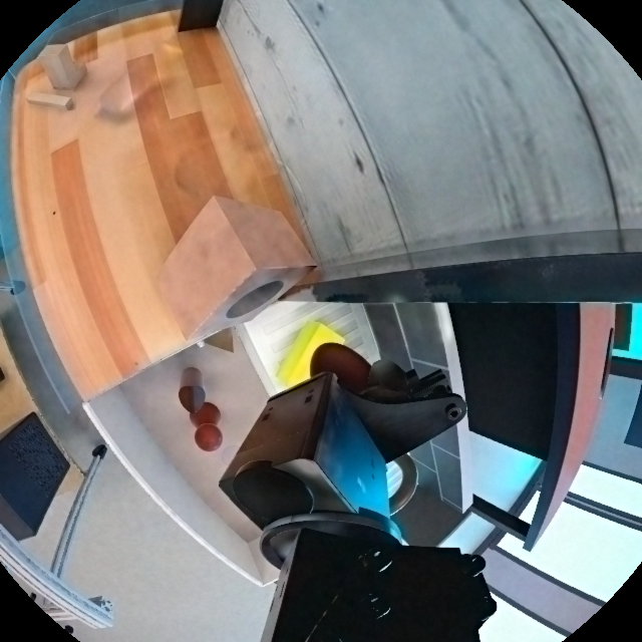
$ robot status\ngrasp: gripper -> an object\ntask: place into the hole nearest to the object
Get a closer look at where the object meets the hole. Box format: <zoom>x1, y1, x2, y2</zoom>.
<zoom>150, 200, 370, 420</zoom>
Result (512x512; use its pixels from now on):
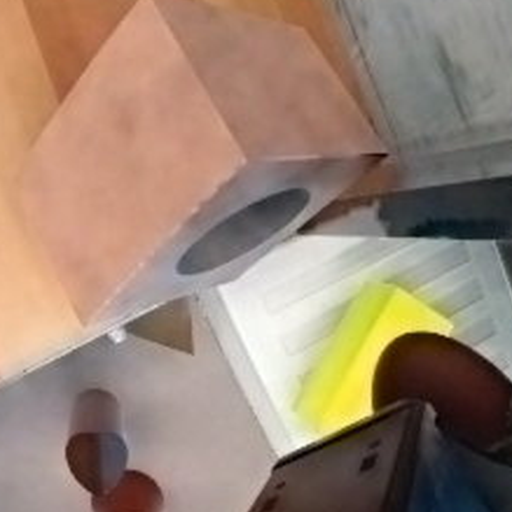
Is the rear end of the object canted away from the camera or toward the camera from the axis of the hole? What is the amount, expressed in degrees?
Toward, 3°
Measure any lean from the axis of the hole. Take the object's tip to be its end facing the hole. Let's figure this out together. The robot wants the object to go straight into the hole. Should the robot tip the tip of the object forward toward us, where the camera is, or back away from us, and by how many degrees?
Forward toward us, 3 degrees.
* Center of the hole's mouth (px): (244, 233)
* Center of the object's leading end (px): (395, 337)
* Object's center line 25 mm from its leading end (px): (448, 421)
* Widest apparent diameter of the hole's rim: 156 px
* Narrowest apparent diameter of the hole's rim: 40 px
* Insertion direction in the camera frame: [-0.54, -0.84, 0.07]
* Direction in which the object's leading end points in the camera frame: [-0.53, -0.84, 0.13]
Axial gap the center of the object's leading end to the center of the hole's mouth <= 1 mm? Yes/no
No
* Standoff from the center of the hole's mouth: 43.5 mm
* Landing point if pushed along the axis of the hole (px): (305, 195)
